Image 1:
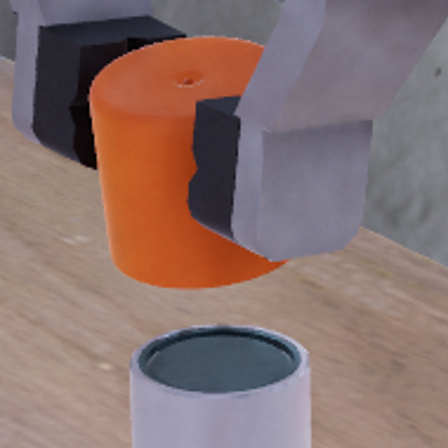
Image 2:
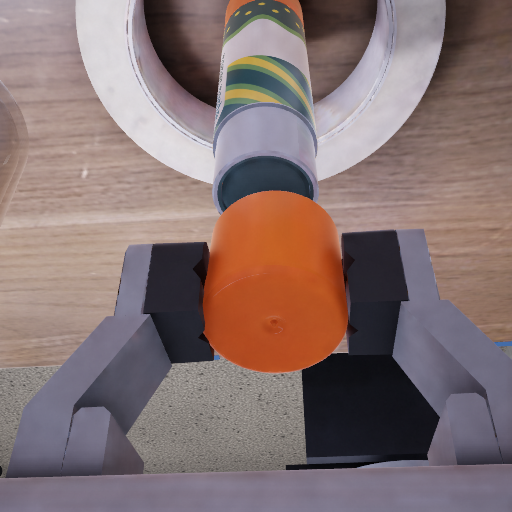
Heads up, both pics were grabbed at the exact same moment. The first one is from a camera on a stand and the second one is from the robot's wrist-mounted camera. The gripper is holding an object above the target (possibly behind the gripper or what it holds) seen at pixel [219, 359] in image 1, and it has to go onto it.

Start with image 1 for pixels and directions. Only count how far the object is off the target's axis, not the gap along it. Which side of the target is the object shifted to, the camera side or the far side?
The far side, 2 mm.

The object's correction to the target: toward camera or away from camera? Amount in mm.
Toward camera, 2 mm.

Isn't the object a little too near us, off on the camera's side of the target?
No

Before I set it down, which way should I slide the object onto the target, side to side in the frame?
Right

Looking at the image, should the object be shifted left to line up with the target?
No

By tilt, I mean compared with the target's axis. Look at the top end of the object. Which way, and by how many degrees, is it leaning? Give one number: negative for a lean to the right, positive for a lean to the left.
+5°

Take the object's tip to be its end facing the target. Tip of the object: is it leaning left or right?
Right.

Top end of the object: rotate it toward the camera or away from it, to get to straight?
Away

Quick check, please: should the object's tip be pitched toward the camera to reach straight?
Yes

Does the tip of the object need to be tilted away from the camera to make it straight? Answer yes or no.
no
